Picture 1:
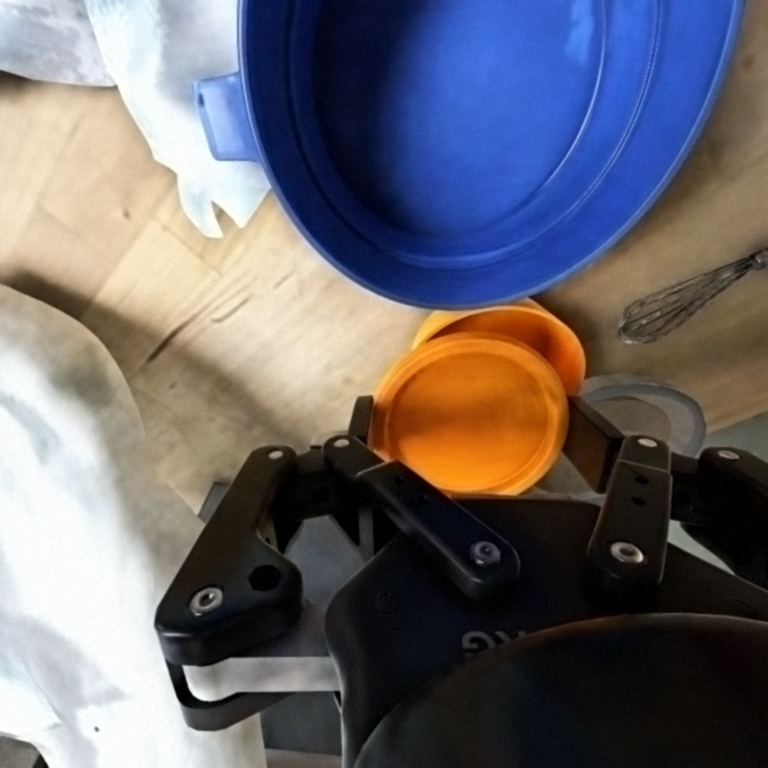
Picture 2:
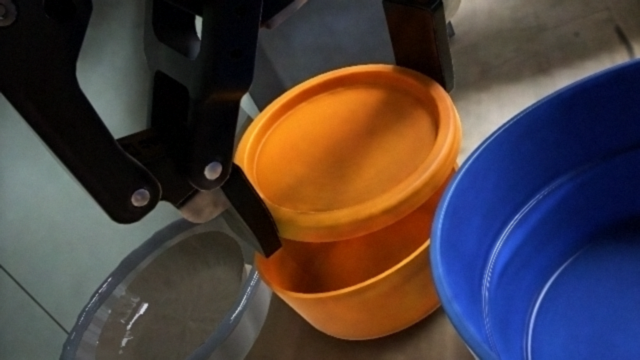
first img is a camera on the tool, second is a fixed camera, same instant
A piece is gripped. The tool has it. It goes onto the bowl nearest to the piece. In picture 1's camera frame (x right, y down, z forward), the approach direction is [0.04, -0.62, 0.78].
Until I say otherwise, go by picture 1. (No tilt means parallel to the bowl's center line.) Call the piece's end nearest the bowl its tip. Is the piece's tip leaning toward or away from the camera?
It's leaning away from the camera.

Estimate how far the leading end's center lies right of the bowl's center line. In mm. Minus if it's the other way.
-13

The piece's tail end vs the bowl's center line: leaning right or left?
right

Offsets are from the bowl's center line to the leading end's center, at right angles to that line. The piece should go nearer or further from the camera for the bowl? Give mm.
Nearer, 4 mm.
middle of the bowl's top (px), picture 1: (491, 384)
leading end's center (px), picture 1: (466, 424)
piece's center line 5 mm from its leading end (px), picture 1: (468, 430)
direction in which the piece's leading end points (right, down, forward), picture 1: [0.03, -0.39, 0.92]
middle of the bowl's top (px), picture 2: (352, 210)
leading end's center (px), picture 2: (343, 148)
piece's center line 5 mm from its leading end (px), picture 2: (339, 137)
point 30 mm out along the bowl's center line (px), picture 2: (313, 138)
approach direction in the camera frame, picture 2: [0.44, 0.77, 0.47]
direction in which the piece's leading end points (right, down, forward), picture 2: [0.29, 0.67, 0.68]
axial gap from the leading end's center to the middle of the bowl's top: 16 mm
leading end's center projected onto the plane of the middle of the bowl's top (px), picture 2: (362, 184)
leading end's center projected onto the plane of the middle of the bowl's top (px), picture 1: (462, 398)
